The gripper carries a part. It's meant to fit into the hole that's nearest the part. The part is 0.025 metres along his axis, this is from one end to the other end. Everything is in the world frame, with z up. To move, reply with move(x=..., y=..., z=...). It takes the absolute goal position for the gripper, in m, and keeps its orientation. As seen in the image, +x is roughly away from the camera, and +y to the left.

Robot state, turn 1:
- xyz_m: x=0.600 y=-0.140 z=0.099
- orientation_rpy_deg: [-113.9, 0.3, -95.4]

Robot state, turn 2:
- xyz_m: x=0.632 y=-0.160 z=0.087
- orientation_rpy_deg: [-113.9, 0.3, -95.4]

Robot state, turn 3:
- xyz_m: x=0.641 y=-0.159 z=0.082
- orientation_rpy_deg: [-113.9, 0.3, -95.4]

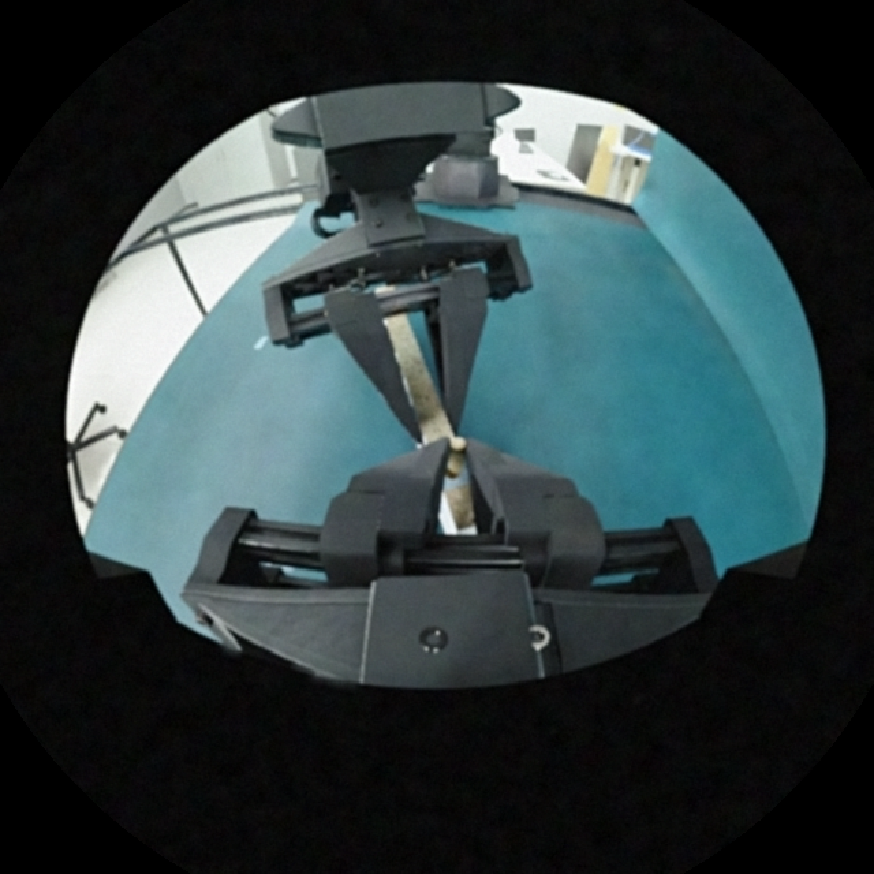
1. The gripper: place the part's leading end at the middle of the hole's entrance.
move(x=0.641, y=-0.157, z=0.076)
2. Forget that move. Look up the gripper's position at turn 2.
x=0.632 y=-0.160 z=0.087
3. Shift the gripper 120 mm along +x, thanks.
move(x=0.761, y=-0.159, z=0.082)
